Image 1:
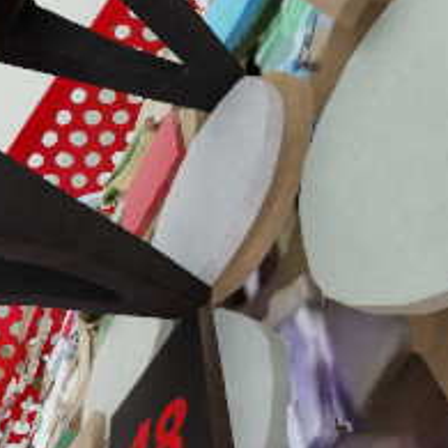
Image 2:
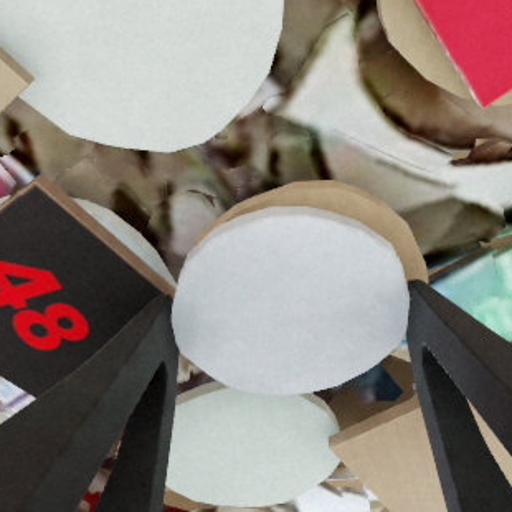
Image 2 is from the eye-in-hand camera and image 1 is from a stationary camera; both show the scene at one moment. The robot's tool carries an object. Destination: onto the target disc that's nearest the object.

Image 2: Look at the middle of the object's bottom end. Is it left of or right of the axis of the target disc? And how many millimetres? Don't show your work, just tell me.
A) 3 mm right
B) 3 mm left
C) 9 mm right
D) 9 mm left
B

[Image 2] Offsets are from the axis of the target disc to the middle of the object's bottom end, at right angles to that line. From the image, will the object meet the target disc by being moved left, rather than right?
No
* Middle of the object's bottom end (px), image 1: [218, 189]
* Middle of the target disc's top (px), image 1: [227, 182]
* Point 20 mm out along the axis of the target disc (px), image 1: [149, 146]
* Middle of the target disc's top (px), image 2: [304, 298]
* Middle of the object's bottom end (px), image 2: [290, 307]
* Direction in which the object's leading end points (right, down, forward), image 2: [-0.05, -0.52, 0.85]
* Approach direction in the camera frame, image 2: [-0.04, -0.51, 0.86]
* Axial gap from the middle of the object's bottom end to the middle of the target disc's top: 2 mm
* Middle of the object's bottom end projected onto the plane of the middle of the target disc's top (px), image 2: [290, 301]
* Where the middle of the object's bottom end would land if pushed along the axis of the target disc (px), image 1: [226, 193]

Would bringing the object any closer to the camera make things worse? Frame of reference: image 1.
Yes

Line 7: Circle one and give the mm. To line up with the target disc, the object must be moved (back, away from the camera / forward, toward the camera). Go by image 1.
Back, away from the camera, 2 mm

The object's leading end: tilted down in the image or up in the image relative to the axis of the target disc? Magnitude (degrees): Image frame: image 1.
0°

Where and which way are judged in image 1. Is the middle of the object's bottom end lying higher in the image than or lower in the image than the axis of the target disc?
Lower
